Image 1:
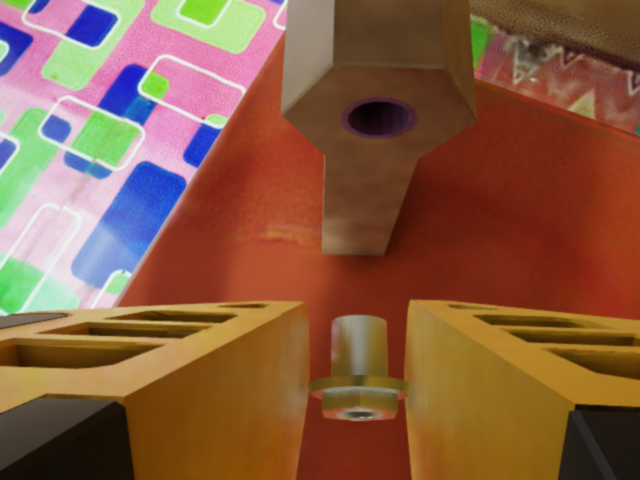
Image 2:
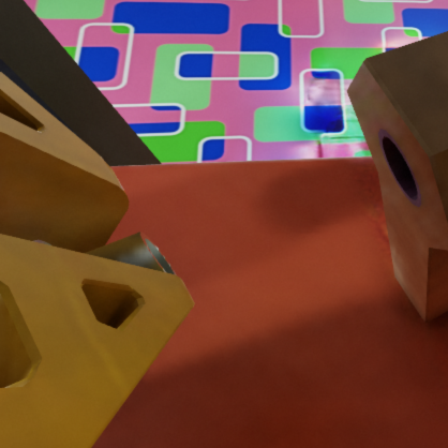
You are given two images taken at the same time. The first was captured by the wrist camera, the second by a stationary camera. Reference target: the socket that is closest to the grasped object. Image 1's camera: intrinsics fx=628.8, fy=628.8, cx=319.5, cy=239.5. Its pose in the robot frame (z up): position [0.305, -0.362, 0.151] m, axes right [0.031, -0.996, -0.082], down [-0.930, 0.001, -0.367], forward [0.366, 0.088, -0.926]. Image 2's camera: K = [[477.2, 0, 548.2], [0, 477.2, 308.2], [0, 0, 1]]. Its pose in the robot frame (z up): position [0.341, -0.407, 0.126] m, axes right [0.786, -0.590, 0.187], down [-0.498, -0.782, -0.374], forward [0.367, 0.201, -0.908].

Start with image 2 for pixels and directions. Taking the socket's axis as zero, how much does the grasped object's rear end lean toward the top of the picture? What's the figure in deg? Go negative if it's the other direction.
0.7
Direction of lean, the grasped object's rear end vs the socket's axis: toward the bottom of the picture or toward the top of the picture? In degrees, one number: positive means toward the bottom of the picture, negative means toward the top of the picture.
-0.7
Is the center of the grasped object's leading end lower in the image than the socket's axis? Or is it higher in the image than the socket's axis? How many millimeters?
1 mm higher
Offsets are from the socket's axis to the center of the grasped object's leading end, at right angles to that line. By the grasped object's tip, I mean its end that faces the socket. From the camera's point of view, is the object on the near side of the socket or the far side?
The far side.
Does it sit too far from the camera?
Yes.
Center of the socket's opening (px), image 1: [378, 119]
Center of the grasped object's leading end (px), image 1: [359, 322]
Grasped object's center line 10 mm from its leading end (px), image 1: [359, 393]
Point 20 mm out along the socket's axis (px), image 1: [379, 234]
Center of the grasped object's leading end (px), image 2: [161, 259]
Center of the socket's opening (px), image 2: [399, 169]
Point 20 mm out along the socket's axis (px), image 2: [267, 226]
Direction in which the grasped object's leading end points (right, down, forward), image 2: [0.77, -0.49, 0.40]
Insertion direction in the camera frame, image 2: [0.79, -0.50, 0.37]
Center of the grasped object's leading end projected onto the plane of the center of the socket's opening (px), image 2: [390, 162]
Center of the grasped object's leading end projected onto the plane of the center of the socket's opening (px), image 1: [360, 124]
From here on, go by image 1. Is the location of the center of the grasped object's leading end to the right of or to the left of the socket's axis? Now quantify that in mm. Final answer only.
3 mm left
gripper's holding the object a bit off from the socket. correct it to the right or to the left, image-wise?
to the right
